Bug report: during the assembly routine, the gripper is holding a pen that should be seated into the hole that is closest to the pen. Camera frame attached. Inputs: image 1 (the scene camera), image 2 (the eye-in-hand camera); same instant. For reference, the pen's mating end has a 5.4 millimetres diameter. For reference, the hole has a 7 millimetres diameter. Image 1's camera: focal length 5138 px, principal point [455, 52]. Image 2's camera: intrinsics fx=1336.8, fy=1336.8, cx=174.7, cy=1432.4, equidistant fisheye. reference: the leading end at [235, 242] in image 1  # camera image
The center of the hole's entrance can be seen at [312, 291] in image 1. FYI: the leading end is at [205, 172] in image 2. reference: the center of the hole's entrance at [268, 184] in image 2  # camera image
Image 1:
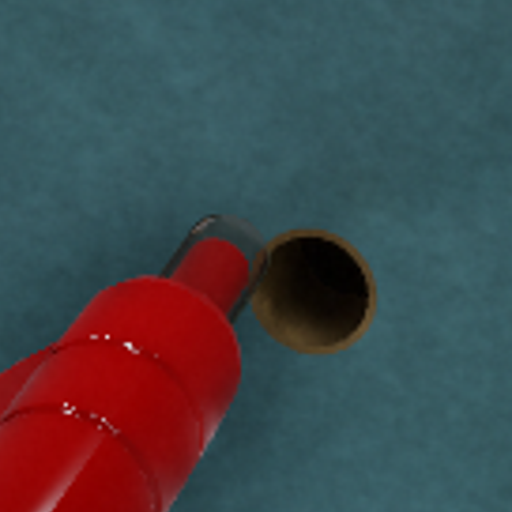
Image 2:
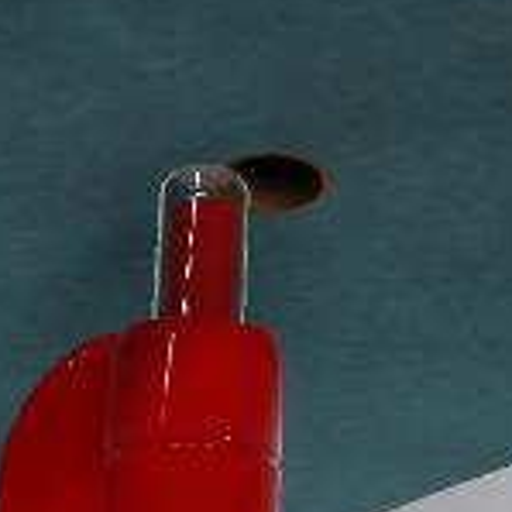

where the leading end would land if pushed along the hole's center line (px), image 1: [242, 234]
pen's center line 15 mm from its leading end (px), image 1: [148, 371]
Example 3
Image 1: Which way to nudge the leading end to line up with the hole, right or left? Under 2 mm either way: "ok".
right
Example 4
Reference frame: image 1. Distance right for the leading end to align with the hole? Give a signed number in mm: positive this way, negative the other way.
4.3
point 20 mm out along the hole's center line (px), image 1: [219, 400]
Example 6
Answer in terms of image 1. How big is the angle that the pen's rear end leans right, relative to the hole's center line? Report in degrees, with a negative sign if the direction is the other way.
-4
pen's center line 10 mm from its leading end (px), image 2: [199, 309]
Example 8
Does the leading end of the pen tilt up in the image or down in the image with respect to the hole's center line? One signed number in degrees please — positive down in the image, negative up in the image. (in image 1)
-13
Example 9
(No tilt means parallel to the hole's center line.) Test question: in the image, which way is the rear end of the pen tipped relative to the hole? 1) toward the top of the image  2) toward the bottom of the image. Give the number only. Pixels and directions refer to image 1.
2
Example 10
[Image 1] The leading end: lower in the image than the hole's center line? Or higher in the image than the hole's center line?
higher
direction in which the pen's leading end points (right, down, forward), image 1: [0.30, -0.47, 0.83]
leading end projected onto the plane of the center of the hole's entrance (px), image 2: [204, 155]
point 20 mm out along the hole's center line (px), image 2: [290, 435]
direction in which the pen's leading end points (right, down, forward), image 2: [0.04, -0.87, -0.50]
